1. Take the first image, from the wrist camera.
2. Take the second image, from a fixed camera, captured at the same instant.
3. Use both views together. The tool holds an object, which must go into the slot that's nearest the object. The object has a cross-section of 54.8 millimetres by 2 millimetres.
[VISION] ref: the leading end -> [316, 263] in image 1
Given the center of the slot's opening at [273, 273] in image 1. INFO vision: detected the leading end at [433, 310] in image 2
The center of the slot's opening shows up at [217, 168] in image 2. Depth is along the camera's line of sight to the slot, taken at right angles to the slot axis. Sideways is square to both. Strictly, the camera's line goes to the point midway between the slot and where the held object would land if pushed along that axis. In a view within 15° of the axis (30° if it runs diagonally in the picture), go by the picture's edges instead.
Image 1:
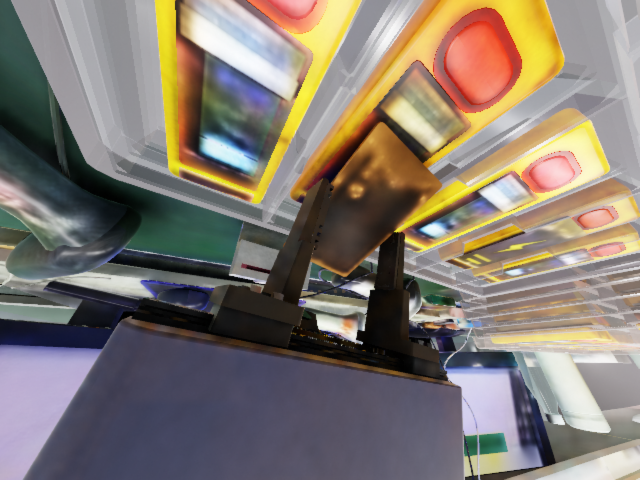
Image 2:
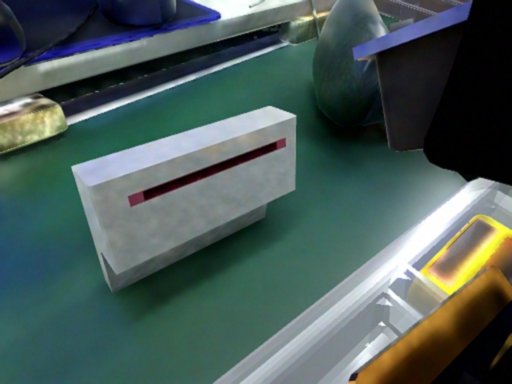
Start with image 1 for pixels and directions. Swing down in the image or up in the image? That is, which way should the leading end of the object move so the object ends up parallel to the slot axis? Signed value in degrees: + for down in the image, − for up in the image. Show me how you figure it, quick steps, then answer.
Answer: Leading end at [316, 263]
50 mm back along its center line: [365, 209]
If it were straight, that would be at [369, 251]
The difference has a component of 45.3 px up in the image
At about 1.82 px/mm, that's 45.3 / 1.82 = 24.9 mm
Its back end leans asin(24.9 / 50) = 30° that way, so its leading end points down in the image
Answer: -30
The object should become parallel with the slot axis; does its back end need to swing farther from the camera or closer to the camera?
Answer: Closer
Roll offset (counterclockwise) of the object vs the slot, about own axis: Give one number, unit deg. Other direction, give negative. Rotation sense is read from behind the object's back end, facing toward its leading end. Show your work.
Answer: Across its leading end, its midline runs from [282, 247] to [344, 276]
Matched to the slot, that would run from [282, 251] to [343, 273]
So it's rolled about 7° clockwise
Answer: -7
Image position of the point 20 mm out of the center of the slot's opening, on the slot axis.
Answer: [281, 271]
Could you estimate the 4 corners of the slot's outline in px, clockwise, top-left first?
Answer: [246, 264], [297, 277], [297, 280], [246, 268]
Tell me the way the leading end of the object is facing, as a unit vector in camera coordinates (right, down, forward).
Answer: [-0.60, 0.69, 0.42]
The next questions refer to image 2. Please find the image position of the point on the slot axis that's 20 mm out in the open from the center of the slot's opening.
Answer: [251, 189]
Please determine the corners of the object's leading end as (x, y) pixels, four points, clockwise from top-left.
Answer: [344, 379], [487, 265], [494, 263], [351, 378]
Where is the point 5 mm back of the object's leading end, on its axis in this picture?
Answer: [448, 333]
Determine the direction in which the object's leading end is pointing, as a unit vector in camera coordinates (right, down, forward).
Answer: [-0.46, -0.84, 0.29]
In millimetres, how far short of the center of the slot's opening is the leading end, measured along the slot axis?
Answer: 82.5 mm
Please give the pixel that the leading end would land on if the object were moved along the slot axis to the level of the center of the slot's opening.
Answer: [217, 170]
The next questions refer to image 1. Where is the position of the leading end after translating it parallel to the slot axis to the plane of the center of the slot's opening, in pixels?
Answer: [274, 272]
